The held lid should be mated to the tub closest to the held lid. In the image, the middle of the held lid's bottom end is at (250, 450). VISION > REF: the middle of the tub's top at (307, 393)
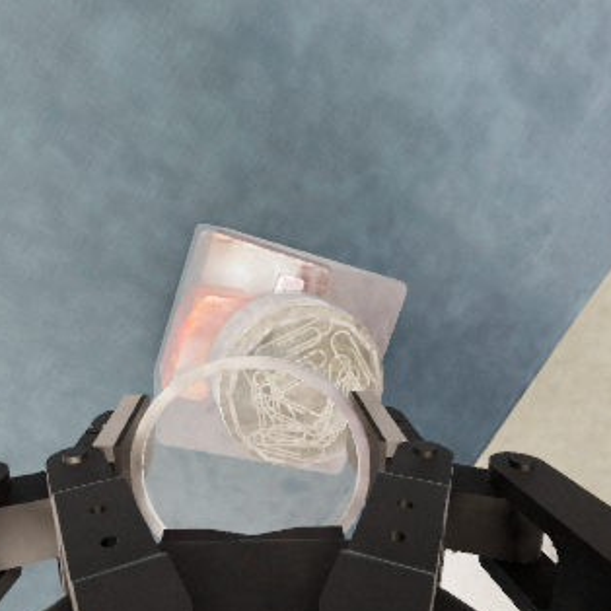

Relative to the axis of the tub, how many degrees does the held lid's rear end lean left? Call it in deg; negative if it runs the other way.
+11
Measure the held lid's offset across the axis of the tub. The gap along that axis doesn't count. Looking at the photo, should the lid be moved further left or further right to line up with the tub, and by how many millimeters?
Further right, 25 mm
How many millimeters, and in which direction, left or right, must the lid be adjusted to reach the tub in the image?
25 mm, right
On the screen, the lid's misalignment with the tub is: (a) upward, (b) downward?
(b) downward
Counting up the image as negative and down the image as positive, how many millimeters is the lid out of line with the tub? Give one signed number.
+5 mm
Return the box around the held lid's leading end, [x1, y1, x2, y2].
[140, 345, 360, 546]
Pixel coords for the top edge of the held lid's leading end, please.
(250, 344)
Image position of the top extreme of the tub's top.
(309, 313)
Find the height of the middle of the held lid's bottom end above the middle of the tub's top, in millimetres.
27
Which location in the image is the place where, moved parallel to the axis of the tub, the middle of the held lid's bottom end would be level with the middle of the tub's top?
(234, 414)
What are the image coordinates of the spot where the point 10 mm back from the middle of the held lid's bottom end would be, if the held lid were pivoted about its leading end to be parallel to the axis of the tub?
(258, 468)
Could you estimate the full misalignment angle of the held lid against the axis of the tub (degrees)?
11
